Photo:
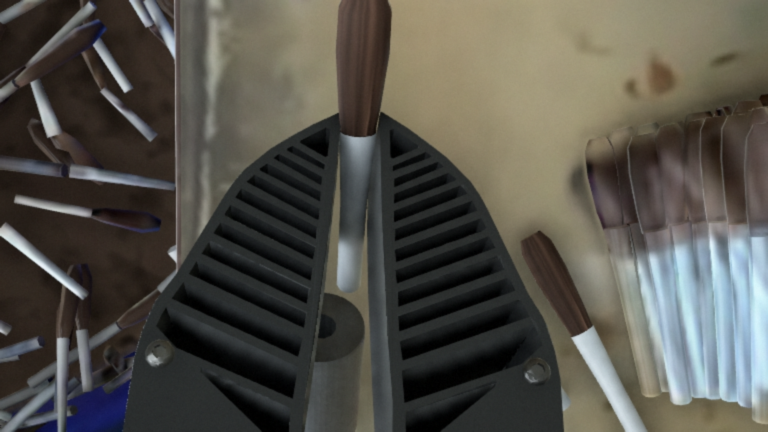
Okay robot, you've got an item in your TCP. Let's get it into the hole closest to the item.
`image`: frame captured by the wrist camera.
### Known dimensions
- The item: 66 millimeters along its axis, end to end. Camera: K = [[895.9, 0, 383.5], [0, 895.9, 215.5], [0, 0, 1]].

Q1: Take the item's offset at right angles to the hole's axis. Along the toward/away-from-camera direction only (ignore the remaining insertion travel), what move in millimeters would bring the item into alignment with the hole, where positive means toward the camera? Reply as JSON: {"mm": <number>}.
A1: {"mm": 8.4}

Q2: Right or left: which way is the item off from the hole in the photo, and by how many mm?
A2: Right, 4.9 mm

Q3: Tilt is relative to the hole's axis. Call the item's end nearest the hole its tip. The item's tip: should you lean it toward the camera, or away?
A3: toward
